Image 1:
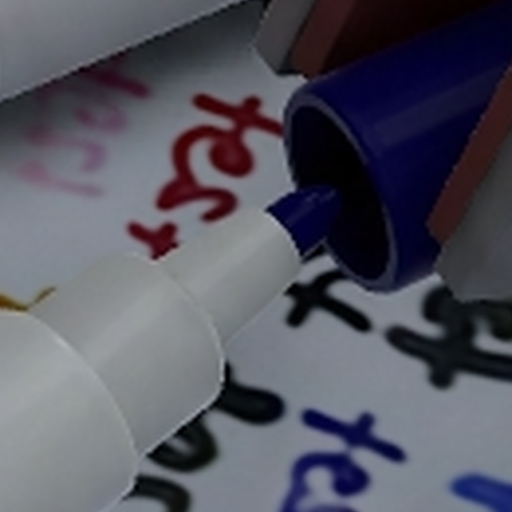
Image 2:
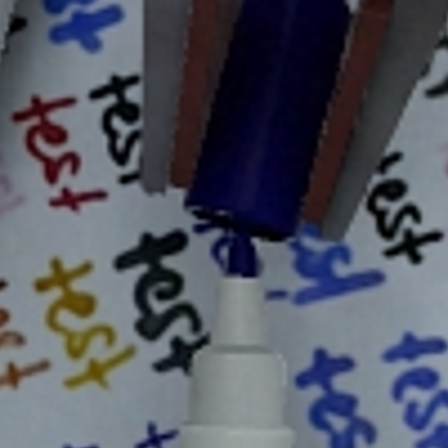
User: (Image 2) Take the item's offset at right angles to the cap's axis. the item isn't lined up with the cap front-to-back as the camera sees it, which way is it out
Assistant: forward, toward the camera

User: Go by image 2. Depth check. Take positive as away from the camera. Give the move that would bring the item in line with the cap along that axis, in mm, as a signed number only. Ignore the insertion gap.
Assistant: +1.0

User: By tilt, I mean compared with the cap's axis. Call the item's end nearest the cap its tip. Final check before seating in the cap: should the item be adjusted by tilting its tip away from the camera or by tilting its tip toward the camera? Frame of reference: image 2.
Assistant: It should be adjusted by tilting its tip 2.1° away from the camera.

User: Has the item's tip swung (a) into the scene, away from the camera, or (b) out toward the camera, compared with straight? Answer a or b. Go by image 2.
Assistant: b

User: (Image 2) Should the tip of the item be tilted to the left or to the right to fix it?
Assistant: The tip should be tilted to the right.

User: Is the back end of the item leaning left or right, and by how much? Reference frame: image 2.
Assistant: Right, 12.8°
